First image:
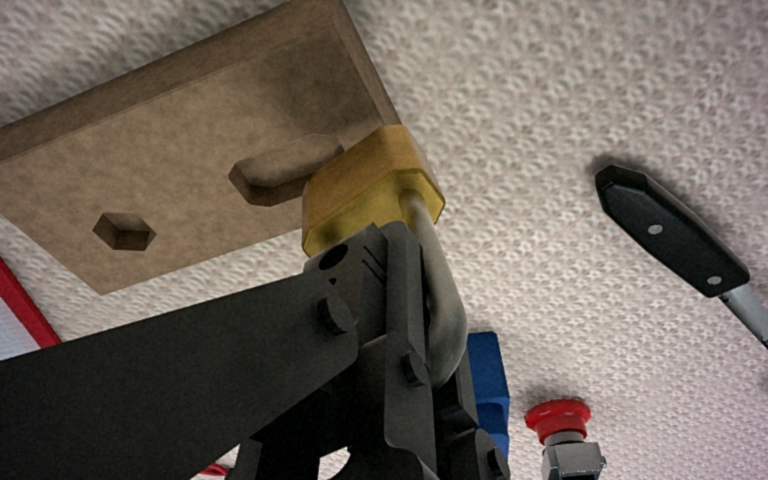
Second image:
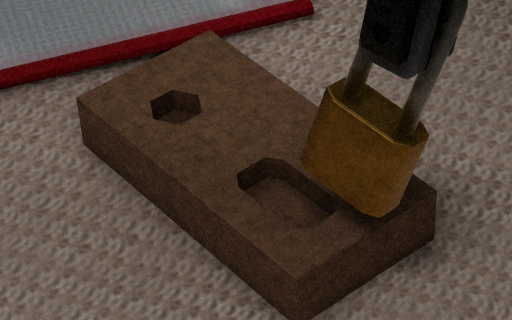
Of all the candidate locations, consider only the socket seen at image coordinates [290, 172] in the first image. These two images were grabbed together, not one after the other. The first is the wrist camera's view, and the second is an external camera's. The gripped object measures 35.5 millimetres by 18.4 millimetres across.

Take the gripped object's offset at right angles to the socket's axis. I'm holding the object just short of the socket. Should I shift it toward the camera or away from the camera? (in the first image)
I should shift it away from the camera.

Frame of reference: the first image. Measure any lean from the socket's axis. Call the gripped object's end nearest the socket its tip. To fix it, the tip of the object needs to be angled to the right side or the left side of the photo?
It needs to be angled to the right side.

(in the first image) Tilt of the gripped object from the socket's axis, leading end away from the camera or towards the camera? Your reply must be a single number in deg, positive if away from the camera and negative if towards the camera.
18

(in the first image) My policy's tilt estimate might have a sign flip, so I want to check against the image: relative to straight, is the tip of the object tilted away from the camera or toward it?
The tip is tilted away from the camera.

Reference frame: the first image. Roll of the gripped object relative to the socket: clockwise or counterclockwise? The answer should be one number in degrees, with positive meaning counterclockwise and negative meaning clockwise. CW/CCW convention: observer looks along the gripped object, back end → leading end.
11

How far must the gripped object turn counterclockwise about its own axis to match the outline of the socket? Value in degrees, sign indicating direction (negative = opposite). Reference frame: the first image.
-11
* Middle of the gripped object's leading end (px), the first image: [363, 174]
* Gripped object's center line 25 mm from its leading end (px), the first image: [371, 214]
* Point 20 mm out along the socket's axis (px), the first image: [287, 215]
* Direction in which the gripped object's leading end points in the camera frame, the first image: [-0.10, -0.49, 0.87]
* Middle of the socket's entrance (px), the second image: [285, 192]
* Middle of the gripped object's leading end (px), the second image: [348, 182]
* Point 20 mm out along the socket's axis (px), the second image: [284, 149]
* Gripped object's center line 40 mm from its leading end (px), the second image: [386, 89]
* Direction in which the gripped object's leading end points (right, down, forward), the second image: [-0.27, 0.75, 0.61]
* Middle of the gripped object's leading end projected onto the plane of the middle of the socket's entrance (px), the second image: [347, 225]
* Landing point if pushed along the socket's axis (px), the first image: [361, 131]
